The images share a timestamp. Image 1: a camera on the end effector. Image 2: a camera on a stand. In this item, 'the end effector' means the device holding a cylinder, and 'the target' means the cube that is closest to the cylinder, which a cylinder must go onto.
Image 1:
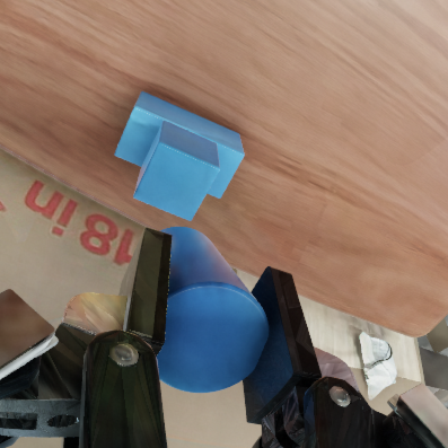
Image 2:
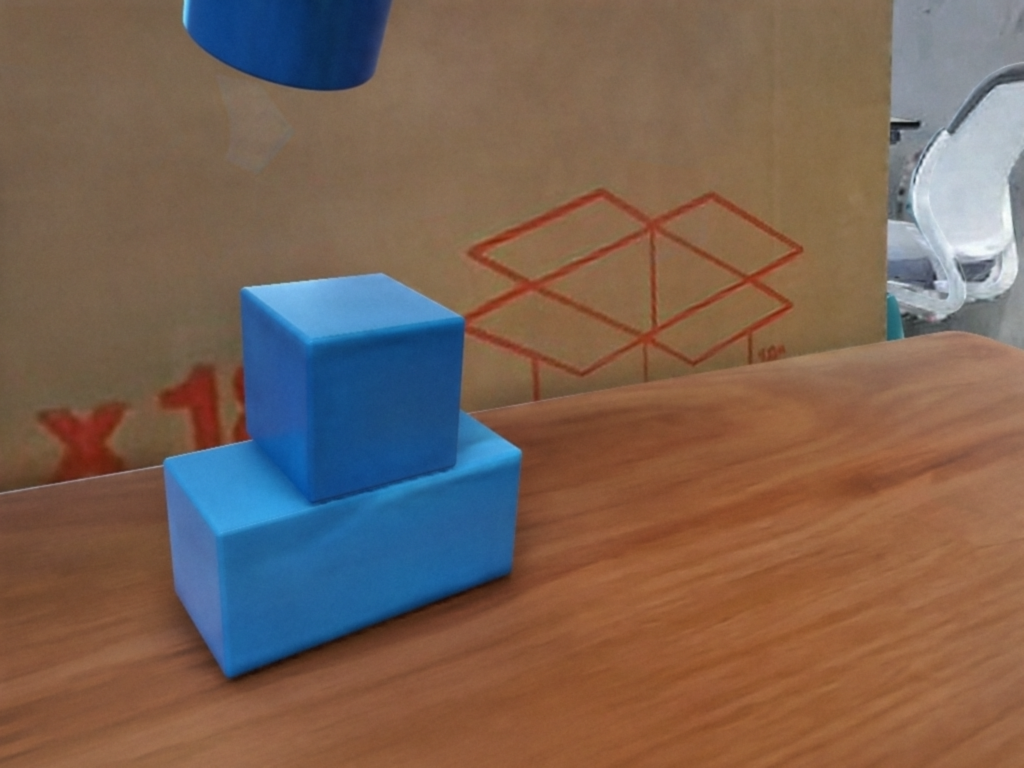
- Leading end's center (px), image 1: [178, 265]
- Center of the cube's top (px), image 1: [175, 184]
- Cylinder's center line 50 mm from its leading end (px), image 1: [199, 322]
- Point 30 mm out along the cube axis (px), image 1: [172, 222]
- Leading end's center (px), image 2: [282, 44]
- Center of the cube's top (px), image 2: [350, 301]
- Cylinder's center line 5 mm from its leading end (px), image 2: [287, 14]
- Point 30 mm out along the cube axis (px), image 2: [352, 122]
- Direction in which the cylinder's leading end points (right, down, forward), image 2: [-0.33, 0.71, 0.62]
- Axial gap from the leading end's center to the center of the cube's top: 41 mm
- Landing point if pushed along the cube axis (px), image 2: [287, 290]
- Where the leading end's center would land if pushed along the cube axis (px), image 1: [181, 207]
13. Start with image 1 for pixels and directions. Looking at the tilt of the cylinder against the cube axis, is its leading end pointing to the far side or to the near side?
Far side
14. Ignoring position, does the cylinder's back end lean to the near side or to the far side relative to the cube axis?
Near side
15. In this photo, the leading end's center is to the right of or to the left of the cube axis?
Right
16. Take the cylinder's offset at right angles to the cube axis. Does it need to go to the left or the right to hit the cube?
left
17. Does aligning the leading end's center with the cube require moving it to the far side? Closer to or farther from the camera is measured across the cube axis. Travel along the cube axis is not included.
No
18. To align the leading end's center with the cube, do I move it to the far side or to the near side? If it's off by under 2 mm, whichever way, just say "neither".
Near side
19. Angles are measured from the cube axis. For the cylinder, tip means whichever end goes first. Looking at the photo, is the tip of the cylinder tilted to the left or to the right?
To the left.
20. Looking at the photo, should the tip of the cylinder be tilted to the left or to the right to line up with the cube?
To the right.
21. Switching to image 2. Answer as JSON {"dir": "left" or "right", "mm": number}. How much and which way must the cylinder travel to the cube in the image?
{"dir": "right", "mm": 11}
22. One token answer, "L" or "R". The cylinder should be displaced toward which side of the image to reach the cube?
R
